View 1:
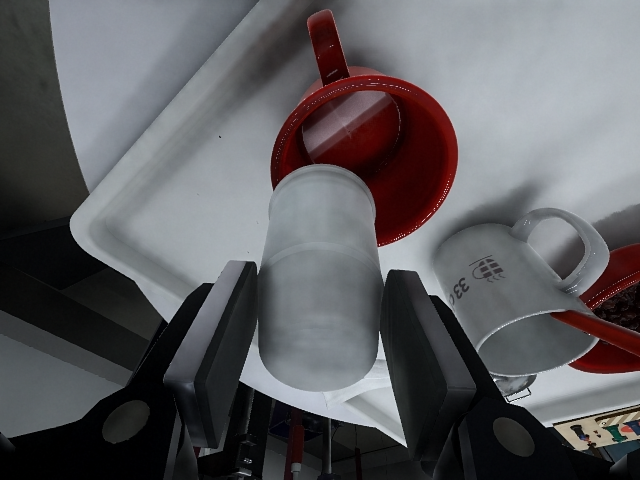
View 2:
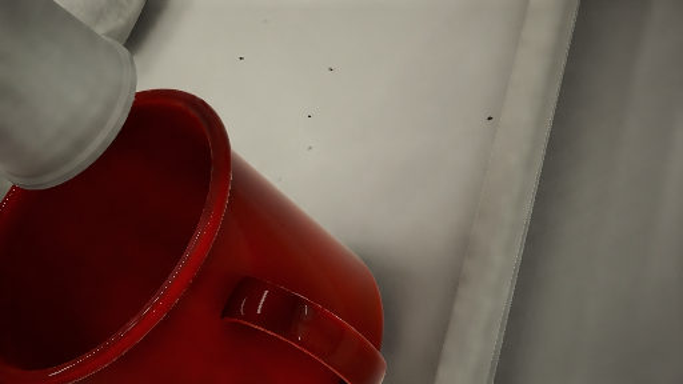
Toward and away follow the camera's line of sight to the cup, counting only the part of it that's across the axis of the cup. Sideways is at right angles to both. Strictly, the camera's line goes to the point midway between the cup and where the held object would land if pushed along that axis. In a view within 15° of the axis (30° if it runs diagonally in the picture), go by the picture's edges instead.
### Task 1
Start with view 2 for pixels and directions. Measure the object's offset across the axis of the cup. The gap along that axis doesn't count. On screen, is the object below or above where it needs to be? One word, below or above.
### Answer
above
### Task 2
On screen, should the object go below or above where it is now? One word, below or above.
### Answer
below
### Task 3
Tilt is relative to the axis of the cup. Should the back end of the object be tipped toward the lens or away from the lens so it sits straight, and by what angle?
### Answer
Away from the lens, 3°
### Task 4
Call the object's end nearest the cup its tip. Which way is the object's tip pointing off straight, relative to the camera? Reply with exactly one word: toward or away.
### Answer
away
